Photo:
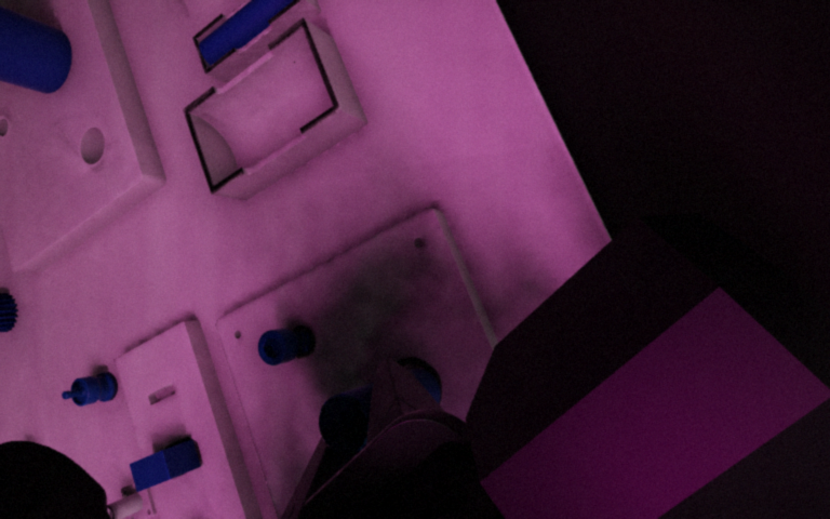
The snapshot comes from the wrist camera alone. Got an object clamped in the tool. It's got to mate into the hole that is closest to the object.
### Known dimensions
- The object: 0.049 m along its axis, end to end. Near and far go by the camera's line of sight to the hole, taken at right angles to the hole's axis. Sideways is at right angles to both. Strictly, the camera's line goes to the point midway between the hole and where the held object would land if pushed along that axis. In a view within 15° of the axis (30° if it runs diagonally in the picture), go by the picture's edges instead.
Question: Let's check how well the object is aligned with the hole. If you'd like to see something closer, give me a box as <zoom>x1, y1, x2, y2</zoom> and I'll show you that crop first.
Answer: <zoom>290, 310, 480, 500</zoom>
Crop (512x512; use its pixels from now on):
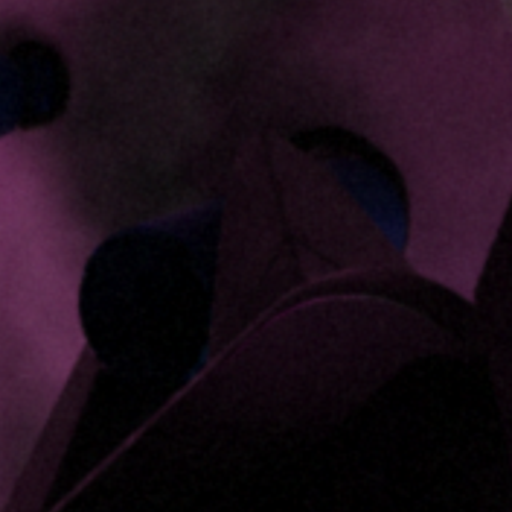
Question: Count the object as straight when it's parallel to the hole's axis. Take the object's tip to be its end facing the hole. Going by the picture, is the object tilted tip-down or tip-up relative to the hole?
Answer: tip-down
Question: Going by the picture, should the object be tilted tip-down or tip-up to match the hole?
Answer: tip-up
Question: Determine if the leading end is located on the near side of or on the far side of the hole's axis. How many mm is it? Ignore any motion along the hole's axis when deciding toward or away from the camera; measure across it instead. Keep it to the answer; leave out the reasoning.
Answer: Near side, 3 mm
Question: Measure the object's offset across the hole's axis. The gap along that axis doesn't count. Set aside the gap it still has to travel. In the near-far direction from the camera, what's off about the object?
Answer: It's too near the camera.
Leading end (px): (351, 219)
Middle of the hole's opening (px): (333, 212)
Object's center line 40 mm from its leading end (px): (192, 288)
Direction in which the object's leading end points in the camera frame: [0.43, 0.04, 0.90]
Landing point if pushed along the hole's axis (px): (357, 216)
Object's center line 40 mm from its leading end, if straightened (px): (196, 299)
